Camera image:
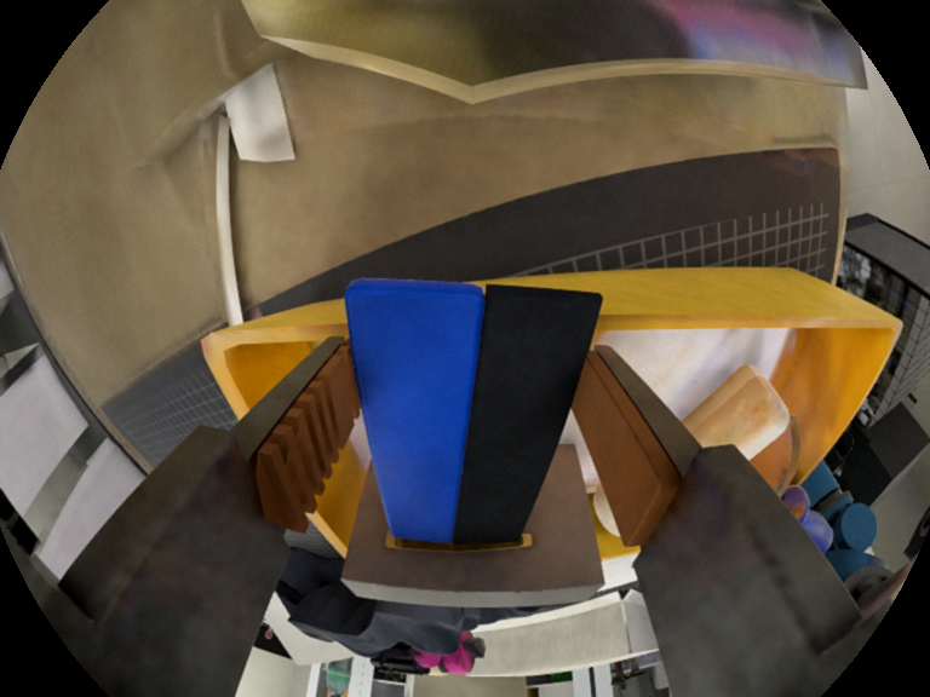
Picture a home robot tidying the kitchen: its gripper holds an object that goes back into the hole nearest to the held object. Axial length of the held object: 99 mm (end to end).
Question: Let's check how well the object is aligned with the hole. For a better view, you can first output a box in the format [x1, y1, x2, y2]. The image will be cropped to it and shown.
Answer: [260, 250, 660, 650]
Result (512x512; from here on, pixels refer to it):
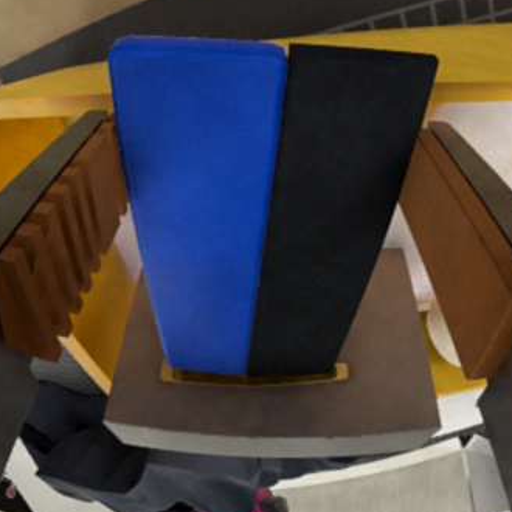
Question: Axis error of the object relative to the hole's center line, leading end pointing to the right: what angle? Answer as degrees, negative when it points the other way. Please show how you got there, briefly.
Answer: Leading end at (251, 369)
50 mm back along its center line: (263, 271)
If it were straight, that would be at (246, 268)
The difference has a component of 17.4 px to the right
At about 4.94 px/mm, that's 17.4 / 4.94 = 3.5 mm
Its rear end leans asin(3.5 / 50) = 4° that way, so its leading end points to the left
Final answer: -4
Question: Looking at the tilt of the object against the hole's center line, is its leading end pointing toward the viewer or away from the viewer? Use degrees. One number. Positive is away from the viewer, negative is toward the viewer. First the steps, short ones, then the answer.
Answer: If it were straight, the object would be seen about 24° from end-on
It's seen about 24° from end-on
Its rear end leans 24 - 24 = 0°
Final answer: 0
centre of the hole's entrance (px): (254, 375)
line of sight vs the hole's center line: 24°
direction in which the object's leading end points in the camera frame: [-0.07, 0.82, 0.57]
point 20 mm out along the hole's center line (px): (253, 345)
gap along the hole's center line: 4.4 mm
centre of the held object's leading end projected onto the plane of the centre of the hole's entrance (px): (251, 375)
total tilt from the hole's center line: 4°
